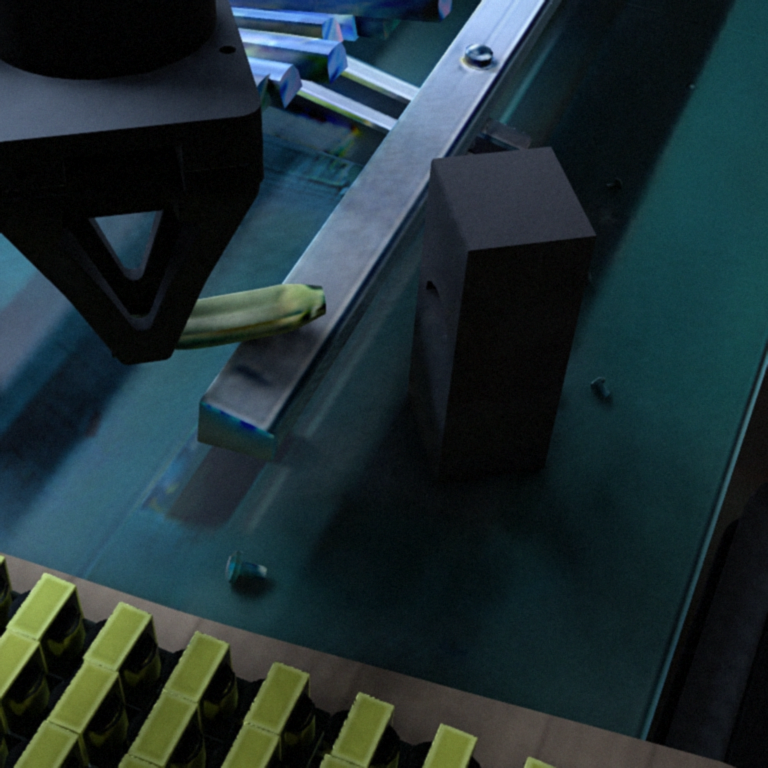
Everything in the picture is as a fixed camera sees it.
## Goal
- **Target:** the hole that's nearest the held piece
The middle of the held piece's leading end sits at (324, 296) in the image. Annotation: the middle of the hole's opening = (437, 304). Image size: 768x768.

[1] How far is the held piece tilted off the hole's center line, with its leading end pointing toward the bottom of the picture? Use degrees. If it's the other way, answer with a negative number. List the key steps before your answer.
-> Leading end at (324, 296)
30 mm back along its center line: (226, 316)
If it were straight, that would be at (225, 308)
The difference has a component of 7.1 px toward the bottom of the picture
At about 3.37 px/mm, that's 7.1 / 3.37 = 2.1 mm
Its tail end leans asin(2.1 / 30) = 4° that way, so its leading end points toward the top of the picture
Answer: -4
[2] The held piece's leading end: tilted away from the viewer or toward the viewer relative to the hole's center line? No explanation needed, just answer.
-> Toward
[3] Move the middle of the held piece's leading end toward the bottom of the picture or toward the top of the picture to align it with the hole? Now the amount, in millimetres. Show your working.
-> Leading end at (324, 296), hole at (437, 304)
Gap along the axis ≈ 34.3 mm
Pushed straight in, it lands at (434, 283)
Its miss has a component of 20.9 px toward the top of the picture
Scale that way ≈ 3.28 px/mm
Offset = 20.9 / 3.28 = 6.4 mm
Answer: Down, 6.4 mm
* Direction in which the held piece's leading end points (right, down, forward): [0.97, -0.20, 0.12]
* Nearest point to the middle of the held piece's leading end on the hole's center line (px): (327, 318)
